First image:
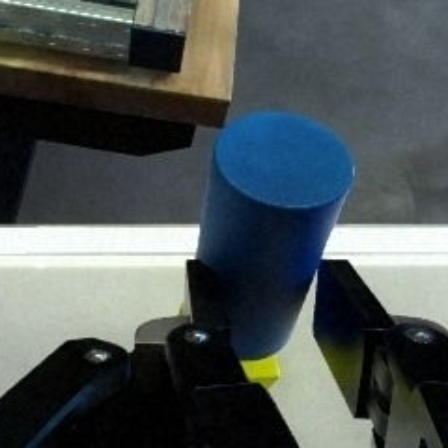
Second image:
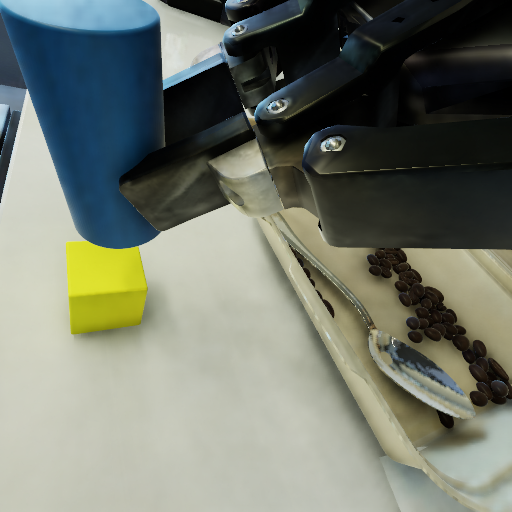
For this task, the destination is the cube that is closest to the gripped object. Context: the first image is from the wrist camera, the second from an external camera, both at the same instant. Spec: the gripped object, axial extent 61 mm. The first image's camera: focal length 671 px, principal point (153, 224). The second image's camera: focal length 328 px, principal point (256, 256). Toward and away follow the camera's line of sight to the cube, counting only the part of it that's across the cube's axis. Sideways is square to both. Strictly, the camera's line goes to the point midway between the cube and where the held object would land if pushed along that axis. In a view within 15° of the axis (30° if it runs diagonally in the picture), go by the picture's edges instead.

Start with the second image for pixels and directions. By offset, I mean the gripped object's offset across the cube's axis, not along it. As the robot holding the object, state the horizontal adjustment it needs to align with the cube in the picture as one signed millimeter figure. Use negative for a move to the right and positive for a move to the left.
+4 mm
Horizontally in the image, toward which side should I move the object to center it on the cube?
The left.
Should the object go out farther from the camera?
Yes
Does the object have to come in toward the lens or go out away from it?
out
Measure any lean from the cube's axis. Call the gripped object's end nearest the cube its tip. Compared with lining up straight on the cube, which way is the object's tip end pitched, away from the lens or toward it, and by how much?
Away from the lens, 2°
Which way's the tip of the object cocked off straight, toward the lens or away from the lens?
Away
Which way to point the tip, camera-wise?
Toward the camera.
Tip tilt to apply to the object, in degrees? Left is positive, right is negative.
+10°
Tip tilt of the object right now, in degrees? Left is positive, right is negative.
-10°
